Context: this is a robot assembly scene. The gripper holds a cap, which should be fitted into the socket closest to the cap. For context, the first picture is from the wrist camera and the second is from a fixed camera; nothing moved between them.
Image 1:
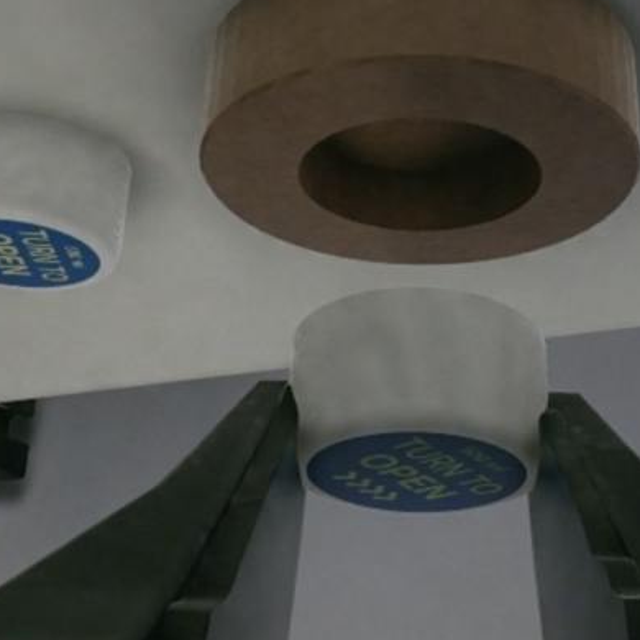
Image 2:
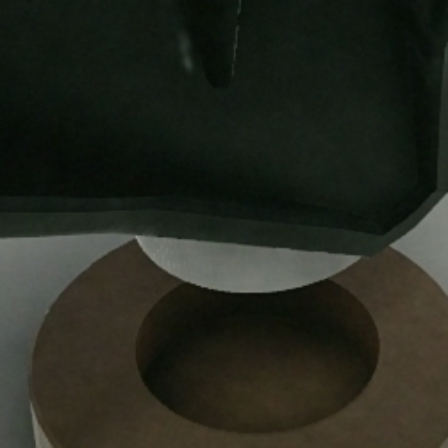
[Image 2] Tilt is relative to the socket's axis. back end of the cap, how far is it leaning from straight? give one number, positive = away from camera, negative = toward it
-4.5°
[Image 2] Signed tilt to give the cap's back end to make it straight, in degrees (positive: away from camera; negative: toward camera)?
+4.5°
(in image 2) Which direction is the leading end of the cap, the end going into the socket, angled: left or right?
right
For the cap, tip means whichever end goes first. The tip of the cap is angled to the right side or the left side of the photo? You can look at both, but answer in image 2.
It is angled to the right side.
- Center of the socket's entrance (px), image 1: x=419, y=179
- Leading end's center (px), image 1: x=418, y=348
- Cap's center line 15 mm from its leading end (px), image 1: x=416, y=467
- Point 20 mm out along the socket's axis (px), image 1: x=418, y=326
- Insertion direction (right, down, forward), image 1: [0.02, -0.90, 0.44]
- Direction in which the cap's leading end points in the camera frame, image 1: [0.02, -0.84, 0.55]
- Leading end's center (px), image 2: x=264, y=201
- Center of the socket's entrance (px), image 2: x=260, y=341
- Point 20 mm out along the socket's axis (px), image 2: x=265, y=220
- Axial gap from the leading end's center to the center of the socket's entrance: 22.8 mm
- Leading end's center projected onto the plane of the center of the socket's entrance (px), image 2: x=259, y=341
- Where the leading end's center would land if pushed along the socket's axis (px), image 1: x=420, y=178
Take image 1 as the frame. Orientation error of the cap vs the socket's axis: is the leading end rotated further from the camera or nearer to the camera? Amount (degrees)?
Further, 7.1°
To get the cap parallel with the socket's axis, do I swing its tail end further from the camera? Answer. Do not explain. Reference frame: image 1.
Yes
